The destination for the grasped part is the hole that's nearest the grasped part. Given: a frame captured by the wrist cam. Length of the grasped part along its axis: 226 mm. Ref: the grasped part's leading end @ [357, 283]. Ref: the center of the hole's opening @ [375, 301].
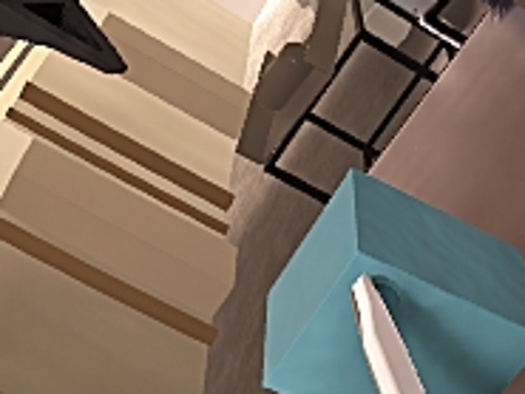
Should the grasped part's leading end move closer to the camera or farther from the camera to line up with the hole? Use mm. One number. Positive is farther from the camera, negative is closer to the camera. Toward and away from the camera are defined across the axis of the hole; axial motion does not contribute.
8.9

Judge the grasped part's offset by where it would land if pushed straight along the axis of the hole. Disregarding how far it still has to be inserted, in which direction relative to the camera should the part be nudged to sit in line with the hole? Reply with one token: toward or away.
away

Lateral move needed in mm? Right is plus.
3.5 mm

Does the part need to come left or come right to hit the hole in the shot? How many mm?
Right, 3.5 mm
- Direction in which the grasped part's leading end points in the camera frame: [-0.23, -0.43, 0.88]
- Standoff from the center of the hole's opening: 4.8 mm
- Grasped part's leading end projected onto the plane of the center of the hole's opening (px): [356, 270]
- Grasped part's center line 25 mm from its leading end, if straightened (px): [363, 359]
